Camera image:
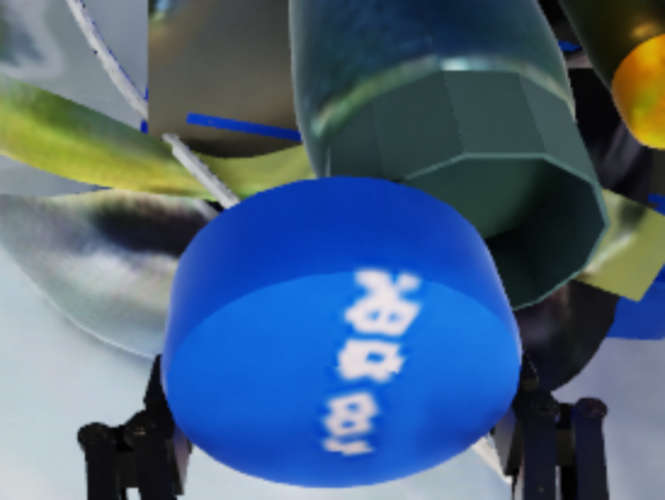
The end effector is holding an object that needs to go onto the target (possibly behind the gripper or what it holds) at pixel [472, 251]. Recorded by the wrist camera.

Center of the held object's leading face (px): [334, 307]
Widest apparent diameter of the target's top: 281 px
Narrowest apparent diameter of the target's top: 163 px
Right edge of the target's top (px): [609, 226]
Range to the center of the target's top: 17.5 cm
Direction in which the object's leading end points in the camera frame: [-0.03, -0.56, 0.83]
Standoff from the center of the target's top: 9.1 mm
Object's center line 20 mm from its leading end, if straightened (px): [341, 386]
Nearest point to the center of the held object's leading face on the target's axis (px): [480, 283]
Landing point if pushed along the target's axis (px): [332, 274]

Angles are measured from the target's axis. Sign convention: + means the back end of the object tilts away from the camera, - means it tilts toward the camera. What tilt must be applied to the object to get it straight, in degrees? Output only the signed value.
+13
